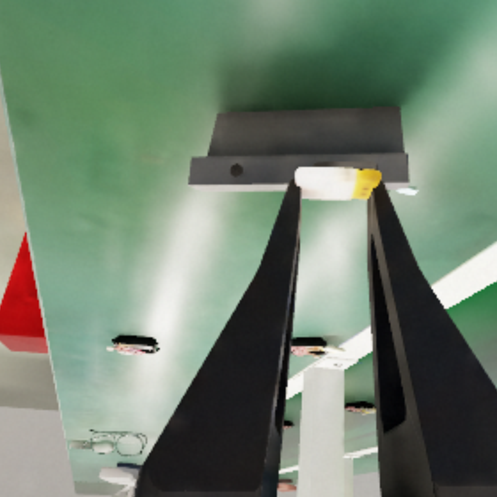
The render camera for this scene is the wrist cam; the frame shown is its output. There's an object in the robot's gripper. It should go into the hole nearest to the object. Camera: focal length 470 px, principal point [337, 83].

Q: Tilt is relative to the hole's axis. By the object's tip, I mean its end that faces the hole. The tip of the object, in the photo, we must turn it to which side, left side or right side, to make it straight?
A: right
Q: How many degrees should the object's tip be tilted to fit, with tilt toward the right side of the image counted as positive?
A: 7.5°
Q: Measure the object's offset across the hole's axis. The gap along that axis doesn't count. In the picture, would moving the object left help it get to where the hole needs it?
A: No
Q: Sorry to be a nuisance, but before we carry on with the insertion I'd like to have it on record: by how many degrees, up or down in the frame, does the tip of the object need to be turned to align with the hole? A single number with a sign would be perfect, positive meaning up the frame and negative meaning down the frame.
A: +8.6°
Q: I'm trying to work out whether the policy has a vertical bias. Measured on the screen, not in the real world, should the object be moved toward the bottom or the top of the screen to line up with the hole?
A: Top
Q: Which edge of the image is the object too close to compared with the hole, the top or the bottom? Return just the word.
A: bottom
